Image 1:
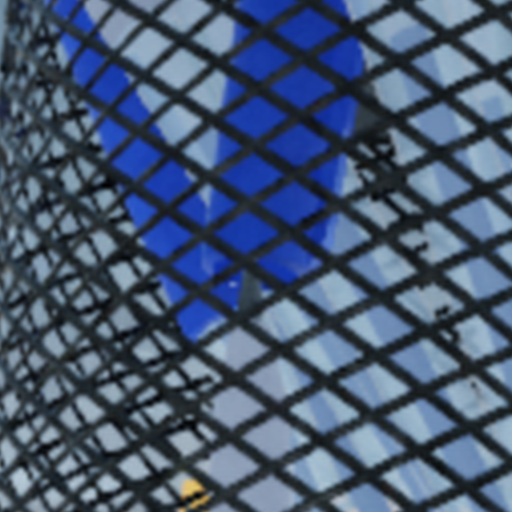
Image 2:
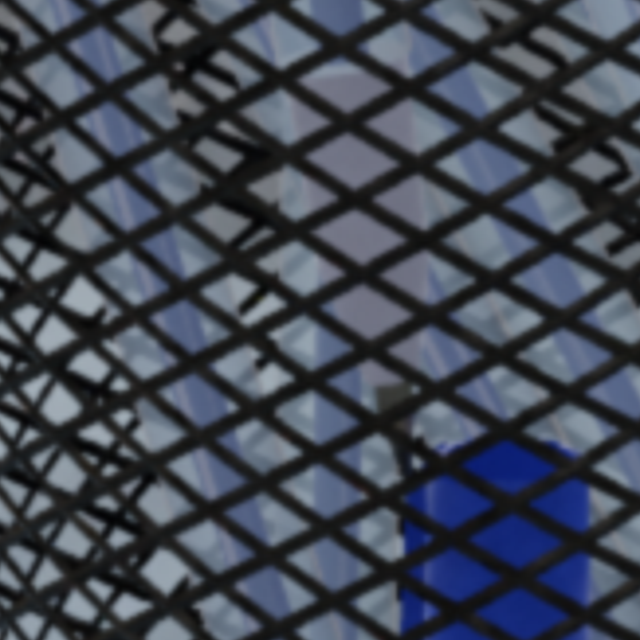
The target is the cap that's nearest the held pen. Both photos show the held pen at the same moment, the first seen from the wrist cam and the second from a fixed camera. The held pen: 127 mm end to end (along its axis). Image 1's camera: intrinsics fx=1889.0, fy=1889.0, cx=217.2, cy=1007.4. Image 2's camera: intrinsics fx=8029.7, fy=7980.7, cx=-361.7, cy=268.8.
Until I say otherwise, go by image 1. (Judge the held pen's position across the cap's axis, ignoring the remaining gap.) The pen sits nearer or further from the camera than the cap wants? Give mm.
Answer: Nearer, 9.4 mm.

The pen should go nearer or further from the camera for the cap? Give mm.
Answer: Further, 9.4 mm.

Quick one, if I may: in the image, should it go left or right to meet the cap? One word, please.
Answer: right

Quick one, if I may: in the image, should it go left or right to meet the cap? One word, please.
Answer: right

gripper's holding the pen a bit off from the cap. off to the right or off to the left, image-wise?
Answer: to the left

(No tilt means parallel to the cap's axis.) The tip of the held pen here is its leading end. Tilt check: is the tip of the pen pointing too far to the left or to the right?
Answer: left

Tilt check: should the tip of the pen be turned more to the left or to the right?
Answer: right

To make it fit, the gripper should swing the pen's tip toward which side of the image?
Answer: Right
